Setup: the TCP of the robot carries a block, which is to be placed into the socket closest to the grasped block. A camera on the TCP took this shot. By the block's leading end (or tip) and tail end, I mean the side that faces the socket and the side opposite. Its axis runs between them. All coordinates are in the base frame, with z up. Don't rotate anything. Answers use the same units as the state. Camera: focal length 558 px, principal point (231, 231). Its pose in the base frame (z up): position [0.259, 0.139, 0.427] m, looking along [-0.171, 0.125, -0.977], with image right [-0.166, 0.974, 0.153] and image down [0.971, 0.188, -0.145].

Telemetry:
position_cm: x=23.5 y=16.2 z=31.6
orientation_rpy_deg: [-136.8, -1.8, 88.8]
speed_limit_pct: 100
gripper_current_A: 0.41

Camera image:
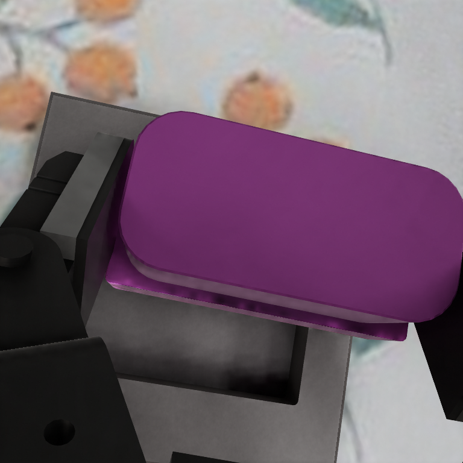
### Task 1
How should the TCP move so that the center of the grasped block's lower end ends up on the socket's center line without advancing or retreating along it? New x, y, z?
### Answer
x=25.5 y=15.0 z=31.6
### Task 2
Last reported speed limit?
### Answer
100%
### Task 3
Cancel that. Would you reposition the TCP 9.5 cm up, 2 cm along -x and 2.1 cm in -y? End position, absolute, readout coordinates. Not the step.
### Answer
x=21.5 y=14.1 z=41.1
